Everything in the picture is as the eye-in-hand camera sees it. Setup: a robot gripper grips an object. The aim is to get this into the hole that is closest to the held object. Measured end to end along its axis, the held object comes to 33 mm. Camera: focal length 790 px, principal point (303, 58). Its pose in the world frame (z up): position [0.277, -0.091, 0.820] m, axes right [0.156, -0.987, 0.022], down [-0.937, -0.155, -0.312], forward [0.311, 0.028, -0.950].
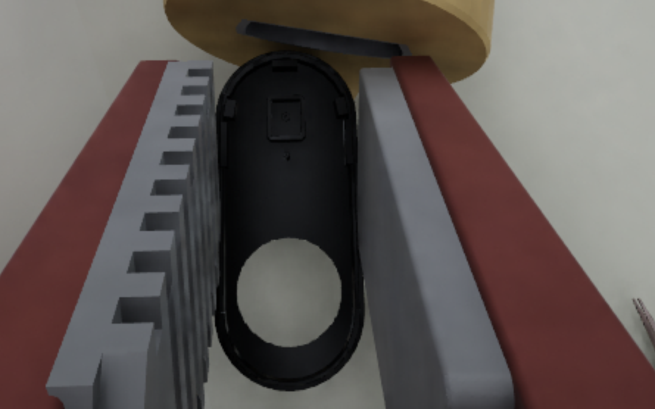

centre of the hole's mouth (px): (323, 41)
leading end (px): (284, 50)
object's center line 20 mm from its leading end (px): (288, 249)
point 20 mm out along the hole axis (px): (290, 247)
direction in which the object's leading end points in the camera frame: [-0.02, -0.97, 0.26]
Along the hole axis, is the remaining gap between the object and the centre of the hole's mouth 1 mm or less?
yes
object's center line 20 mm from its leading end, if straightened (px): (250, 246)
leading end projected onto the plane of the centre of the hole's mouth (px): (285, 48)
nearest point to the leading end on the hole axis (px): (323, 43)
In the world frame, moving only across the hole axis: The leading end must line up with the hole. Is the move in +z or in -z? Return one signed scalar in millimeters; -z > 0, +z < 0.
-3.8
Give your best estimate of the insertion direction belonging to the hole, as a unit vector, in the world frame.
[1.00, 0.00, 0.00]
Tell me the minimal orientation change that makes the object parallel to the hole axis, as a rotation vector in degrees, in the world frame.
[0, 3, -10]
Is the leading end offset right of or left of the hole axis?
left
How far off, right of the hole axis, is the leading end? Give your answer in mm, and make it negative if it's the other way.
-3.7
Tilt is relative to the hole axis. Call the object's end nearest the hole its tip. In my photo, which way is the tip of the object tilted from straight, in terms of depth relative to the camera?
Toward the camera
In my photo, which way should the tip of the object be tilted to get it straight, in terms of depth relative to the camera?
Away from the camera
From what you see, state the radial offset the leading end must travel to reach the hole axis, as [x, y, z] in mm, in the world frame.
[0.0, -3.8, 3.8]
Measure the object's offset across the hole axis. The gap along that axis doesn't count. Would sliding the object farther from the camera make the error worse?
Yes
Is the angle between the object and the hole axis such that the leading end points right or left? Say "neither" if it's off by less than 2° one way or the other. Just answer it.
left
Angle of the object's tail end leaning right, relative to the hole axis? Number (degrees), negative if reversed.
+10
